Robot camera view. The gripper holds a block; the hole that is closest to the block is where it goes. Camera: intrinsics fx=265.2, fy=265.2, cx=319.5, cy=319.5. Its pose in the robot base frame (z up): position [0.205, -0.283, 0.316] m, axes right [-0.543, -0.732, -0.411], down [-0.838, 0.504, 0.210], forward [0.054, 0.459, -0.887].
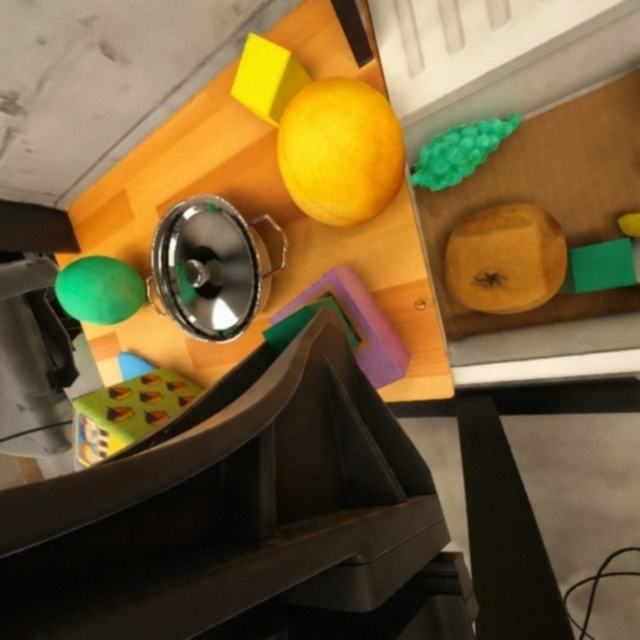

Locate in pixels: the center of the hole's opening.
[323, 331]
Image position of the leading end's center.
[323, 331]
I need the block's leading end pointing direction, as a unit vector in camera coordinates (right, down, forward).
[0.41, -0.22, 0.89]
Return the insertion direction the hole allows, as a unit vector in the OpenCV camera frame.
[0.41, -0.21, 0.89]
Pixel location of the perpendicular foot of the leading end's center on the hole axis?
[317, 335]
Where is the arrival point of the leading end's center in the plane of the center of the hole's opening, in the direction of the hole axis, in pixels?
[329, 327]
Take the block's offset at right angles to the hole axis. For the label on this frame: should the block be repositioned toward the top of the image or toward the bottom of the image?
Bottom
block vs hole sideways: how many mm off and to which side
3.7 mm, right
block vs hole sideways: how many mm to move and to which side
3.7 mm, left
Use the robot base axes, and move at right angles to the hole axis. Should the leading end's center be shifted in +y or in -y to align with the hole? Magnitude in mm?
+y, 4.5 mm
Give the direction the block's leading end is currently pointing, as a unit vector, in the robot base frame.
[0.01, 0.00, -1.00]
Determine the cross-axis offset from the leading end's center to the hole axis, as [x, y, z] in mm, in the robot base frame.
[0.0, 4.5, 0.0]
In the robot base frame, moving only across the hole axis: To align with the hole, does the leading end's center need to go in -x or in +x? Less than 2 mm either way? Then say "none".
none
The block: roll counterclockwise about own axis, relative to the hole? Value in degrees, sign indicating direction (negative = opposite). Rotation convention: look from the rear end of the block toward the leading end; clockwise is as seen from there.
-5.1
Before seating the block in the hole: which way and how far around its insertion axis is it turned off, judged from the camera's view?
clockwise 5.1°
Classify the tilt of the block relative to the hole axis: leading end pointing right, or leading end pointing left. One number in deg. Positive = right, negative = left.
-0.4
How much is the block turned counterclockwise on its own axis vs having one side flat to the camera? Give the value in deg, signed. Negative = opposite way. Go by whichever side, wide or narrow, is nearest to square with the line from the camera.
-4.9
